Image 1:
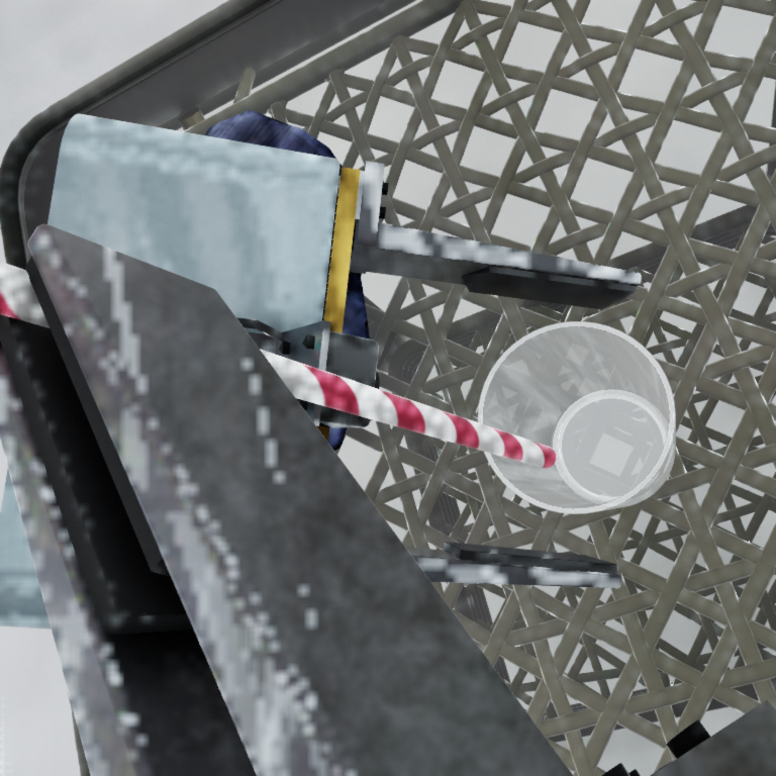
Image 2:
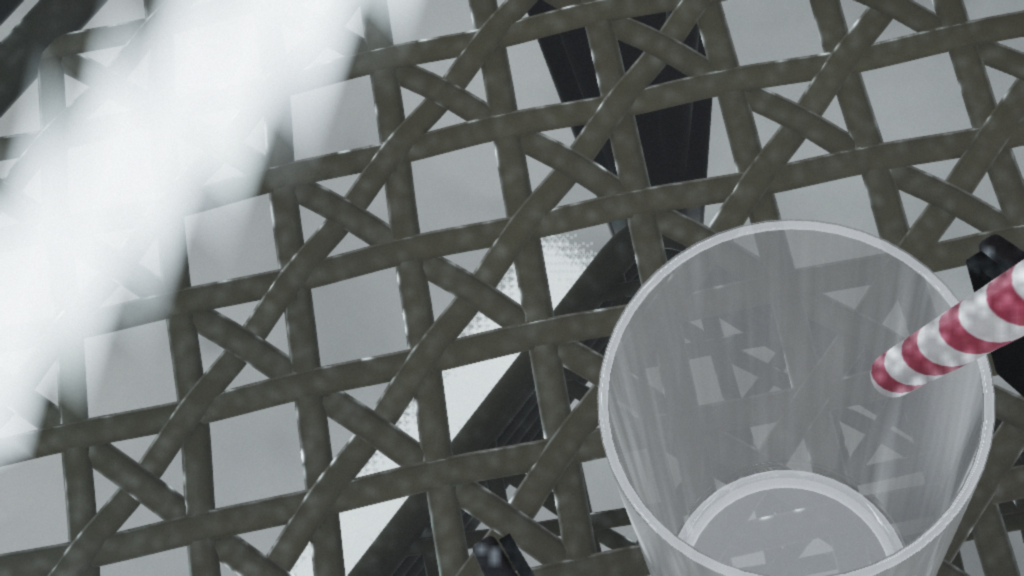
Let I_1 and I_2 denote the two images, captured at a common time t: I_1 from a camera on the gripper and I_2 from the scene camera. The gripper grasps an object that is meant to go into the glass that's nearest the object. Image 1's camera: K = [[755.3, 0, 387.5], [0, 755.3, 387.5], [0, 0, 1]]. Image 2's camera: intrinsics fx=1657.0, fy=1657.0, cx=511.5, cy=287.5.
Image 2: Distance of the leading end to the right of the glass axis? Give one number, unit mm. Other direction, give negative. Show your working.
Leading end at (893, 374), glass at (792, 394)
Gap along the axis ≈ 3.0 mm
Pushed straight in, it lands at (891, 382)
Its miss has a component of 97.5 px right
Scale that way ≈ 6.97 px/mm
Offset = 97.5 / 6.97 = 14.0 mm
So: 14.0

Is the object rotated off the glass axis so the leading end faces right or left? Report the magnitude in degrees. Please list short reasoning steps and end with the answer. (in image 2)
Leading end at (893, 374)
50 mm back along its center line: (970, 330)
If it were straight, that would be at (920, 223)
The difference has a component of 59.4 px right
At about 8.9 px/mm, that's 59.4 / 8.9 = 6.7 mm
Its rear end leans asin(6.7 / 50) = 8° that way, so its leading end points left
So: Left, 8°

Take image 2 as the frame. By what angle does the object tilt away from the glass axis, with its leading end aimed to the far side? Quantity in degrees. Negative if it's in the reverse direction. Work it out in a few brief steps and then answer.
Leading end at (893, 374)
50 mm back along its center line: (970, 330)
If it were straight, that would be at (920, 223)
The difference has a component of 94.2 px to the near side
At about 7.86 px/mm, that's 94.2 / 7.86 = 12.0 mm
Its rear end leans asin(12.0 / 50) = 14° that way, so its leading end points to the far side
So: 14

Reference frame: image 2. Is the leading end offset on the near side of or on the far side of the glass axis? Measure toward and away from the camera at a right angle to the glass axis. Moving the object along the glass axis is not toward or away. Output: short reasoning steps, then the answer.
Leading end at (893, 374), glass at (792, 394)
Gap along the axis ≈ 3.0 mm
Pushed straight in, it lands at (891, 382)
Its miss has a component of 23.0 px to the far side
Scale that way ≈ 6.41 px/mm
Offset = 23.0 / 6.41 = 3.6 mm
So: Far side

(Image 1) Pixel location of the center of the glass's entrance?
(571, 415)

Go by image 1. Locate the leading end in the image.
(545, 457)

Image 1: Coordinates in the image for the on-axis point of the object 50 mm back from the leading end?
(455, 429)

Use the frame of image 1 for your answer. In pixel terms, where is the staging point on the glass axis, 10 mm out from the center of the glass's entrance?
(566, 411)

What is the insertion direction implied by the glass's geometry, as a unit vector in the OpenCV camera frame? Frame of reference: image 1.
[0.37, 0.15, 0.92]

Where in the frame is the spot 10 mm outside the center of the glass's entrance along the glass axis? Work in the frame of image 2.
(793, 370)

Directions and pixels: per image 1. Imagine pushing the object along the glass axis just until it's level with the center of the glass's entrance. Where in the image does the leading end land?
(547, 457)

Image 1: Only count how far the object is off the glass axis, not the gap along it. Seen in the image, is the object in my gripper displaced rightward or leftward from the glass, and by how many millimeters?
Leftward, 7.5 mm
